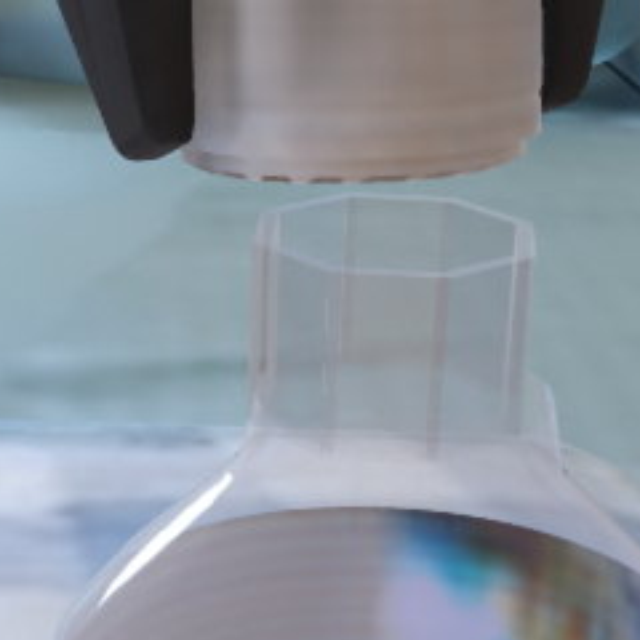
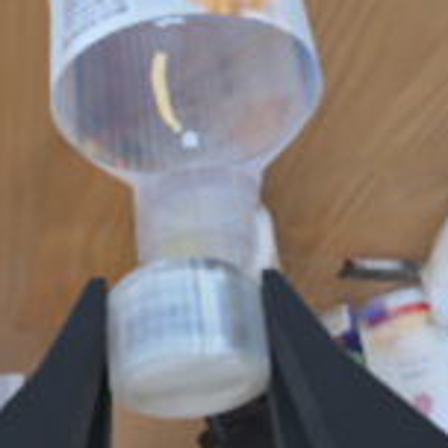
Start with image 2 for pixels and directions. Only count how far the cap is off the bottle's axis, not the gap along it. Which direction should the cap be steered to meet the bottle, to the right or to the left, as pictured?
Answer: It should be steered to the right.
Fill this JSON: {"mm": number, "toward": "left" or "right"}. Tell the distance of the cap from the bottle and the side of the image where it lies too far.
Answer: {"mm": 4, "toward": "left"}
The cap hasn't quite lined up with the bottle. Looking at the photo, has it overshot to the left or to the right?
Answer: It has overshot to the left.
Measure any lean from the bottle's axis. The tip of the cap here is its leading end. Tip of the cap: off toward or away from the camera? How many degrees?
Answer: Away, 7.3°
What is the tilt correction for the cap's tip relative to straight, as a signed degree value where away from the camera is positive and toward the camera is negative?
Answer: -7.3°
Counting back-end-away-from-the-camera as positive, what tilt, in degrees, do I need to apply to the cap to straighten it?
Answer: 7.3 degrees
